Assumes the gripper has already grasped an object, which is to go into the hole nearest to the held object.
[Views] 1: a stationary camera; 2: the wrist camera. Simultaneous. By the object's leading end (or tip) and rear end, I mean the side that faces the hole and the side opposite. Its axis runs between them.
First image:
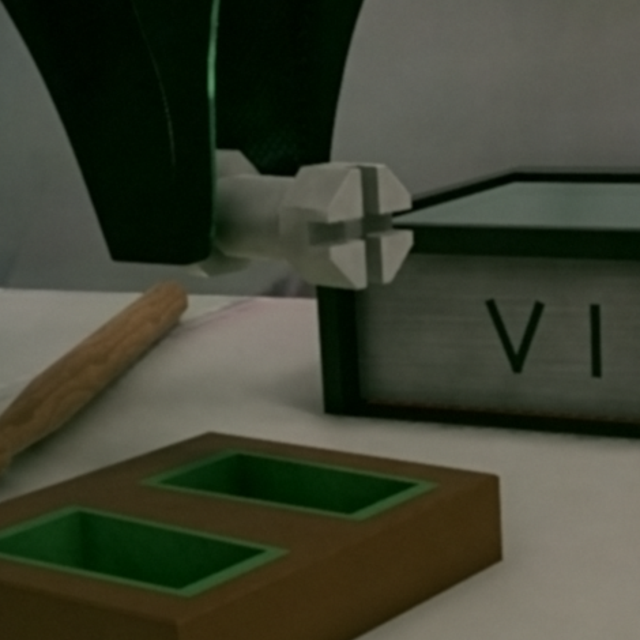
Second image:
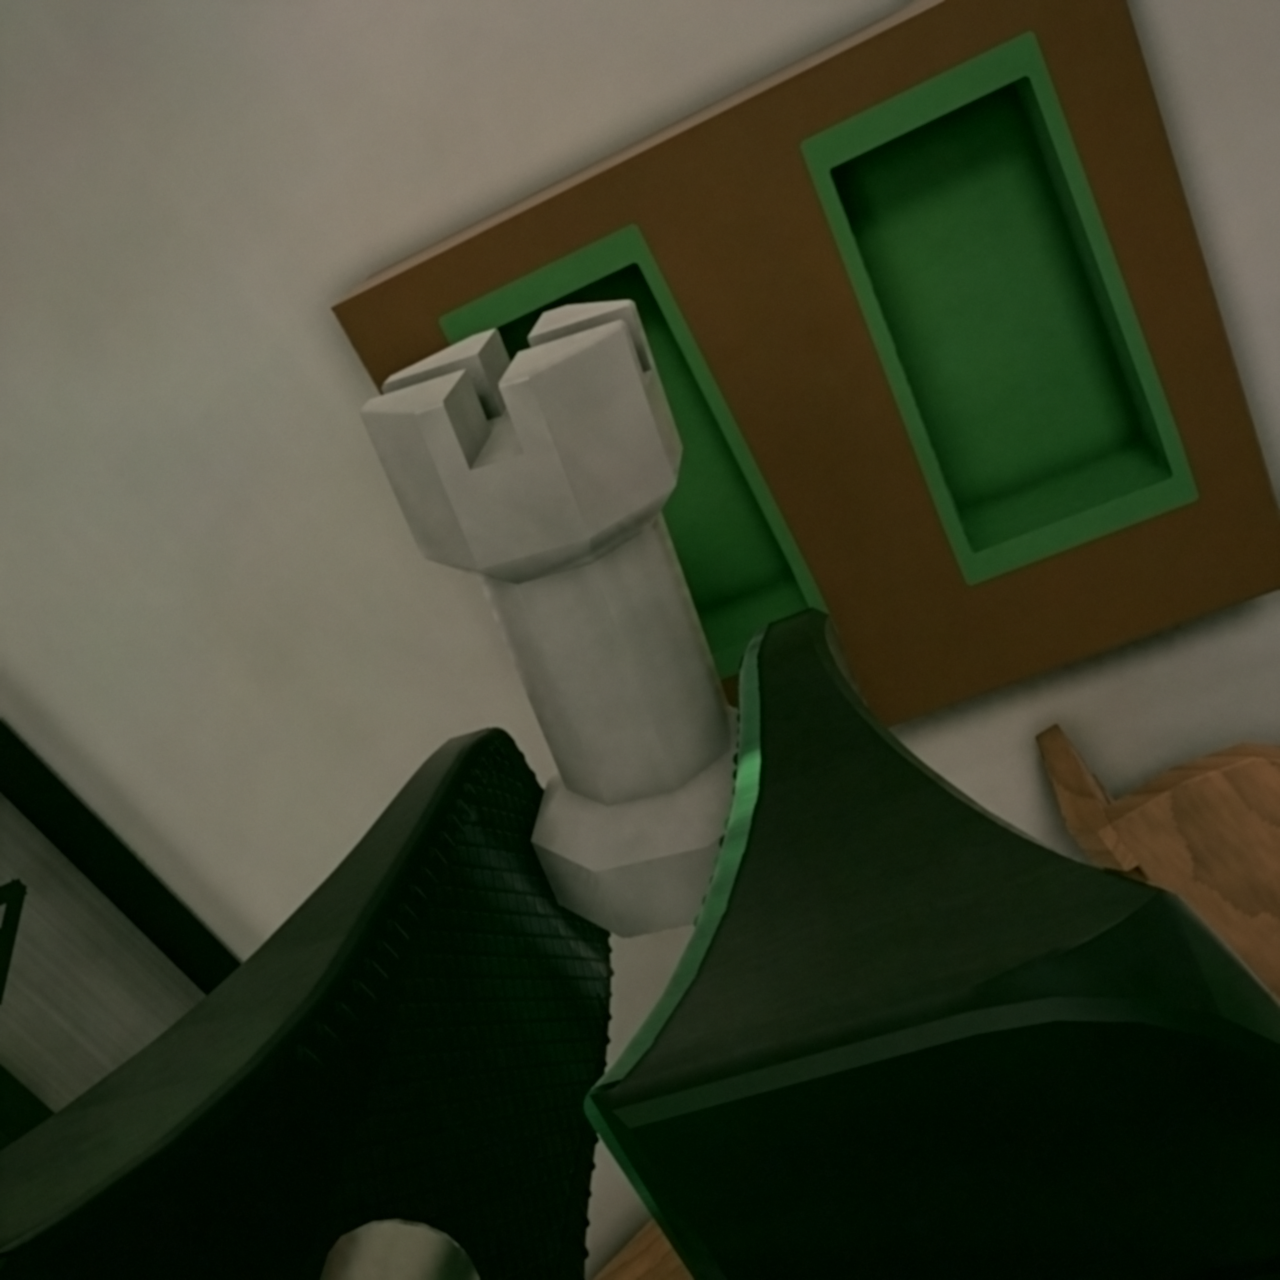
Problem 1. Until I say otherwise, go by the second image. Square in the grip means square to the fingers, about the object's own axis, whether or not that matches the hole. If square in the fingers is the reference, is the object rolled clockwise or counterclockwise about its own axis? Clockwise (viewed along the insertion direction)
clockwise
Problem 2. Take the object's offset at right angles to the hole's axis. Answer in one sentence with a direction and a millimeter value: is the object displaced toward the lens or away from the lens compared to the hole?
It is displaced 8 mm toward the lens.
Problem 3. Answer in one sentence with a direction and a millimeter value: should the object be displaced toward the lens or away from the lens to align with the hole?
It should be displaced 8 mm away from the lens.
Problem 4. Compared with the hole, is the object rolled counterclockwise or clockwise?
clockwise
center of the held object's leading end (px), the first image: (285, 280)
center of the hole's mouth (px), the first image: (288, 482)
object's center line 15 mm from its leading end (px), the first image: (280, 196)
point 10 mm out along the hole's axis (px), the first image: (284, 431)
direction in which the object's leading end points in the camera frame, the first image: [0.04, 0.97, 0.25]
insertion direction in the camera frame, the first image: [0.04, 0.97, 0.24]
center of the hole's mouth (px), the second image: (642, 485)
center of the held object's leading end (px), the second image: (614, 565)
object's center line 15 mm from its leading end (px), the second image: (594, 644)
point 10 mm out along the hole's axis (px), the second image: (634, 518)
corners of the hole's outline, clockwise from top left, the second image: (457, 346), (645, 256), (813, 615), (639, 682)
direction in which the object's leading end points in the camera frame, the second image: [0.09, -0.45, 0.89]
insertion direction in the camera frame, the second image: [0.09, -0.45, 0.89]
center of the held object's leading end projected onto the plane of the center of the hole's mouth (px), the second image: (650, 422)
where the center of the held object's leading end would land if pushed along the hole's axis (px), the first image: (300, 492)
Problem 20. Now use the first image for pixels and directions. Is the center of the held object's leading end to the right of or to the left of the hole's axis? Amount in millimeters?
2 mm right
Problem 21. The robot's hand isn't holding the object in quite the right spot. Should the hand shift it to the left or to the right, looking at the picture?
It should shift it to the left.
